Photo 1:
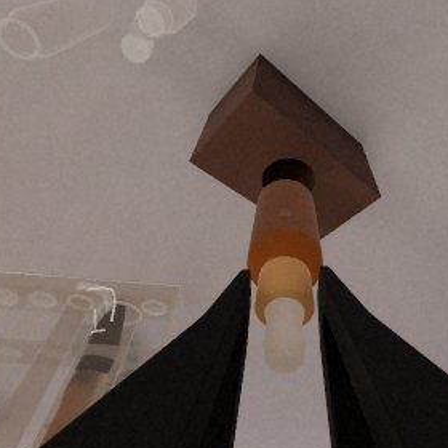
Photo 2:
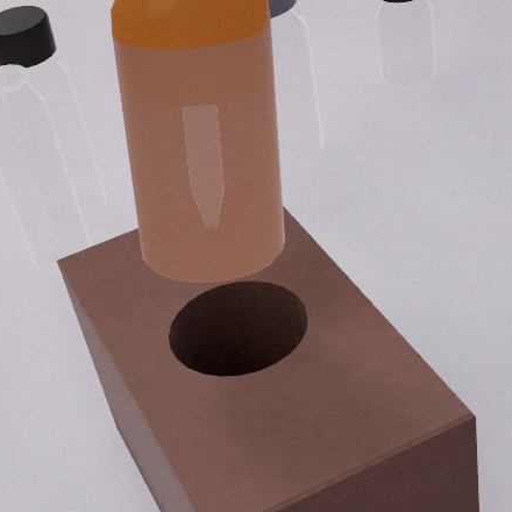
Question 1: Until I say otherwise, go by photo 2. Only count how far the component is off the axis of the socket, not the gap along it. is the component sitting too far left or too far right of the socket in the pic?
too far left
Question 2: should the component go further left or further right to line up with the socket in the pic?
further right
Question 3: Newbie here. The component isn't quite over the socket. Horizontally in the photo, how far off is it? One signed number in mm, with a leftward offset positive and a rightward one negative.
+1 mm
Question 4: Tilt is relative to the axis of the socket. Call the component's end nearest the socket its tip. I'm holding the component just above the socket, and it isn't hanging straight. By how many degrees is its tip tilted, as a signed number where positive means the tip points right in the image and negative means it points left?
-7°
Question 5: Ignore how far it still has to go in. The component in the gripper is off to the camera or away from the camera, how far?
Away from the camera, 1 mm.
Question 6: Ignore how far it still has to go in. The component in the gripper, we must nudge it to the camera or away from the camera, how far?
To the camera, 1 mm.
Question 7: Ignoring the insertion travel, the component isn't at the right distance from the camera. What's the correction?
Bring it closer to the camera.
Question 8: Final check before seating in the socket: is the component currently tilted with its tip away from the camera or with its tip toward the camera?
It is tilted with its tip 11° toward the camera.
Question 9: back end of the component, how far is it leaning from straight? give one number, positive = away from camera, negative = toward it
+11°
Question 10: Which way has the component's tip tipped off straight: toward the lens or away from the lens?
Toward the lens, by 11°.
